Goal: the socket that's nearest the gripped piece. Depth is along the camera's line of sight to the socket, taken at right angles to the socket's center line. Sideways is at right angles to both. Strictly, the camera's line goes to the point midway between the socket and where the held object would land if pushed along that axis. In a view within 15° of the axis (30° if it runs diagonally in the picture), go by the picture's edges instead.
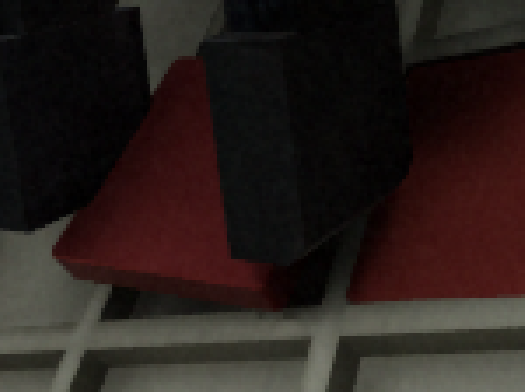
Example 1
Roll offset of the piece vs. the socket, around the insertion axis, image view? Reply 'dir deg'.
cw 8
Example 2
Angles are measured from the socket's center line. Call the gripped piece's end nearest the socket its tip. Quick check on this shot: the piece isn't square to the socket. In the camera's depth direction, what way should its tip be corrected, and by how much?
Toward the camera, 4°
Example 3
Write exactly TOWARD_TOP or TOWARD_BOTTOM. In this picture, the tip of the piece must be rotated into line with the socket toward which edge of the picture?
TOWARD_TOP
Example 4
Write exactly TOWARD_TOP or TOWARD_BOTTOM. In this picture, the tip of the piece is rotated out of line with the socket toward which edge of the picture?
TOWARD_BOTTOM
